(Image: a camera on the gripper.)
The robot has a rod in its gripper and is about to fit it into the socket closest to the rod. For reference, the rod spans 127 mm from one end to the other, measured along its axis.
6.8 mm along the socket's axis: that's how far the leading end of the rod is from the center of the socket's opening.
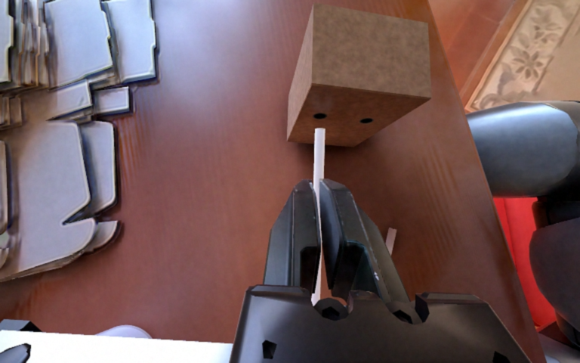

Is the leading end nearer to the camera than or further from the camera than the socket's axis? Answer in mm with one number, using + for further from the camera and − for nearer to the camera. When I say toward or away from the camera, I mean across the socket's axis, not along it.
0

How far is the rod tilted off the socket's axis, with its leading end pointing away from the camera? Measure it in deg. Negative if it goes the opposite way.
-12

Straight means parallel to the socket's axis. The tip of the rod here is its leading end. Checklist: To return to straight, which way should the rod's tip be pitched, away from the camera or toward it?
The tip should be pitched 12° away from the camera.
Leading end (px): [320, 128]
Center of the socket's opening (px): [319, 116]
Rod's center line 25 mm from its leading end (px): [318, 177]
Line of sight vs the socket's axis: 66°
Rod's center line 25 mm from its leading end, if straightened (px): [319, 177]
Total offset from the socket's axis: 0 mm
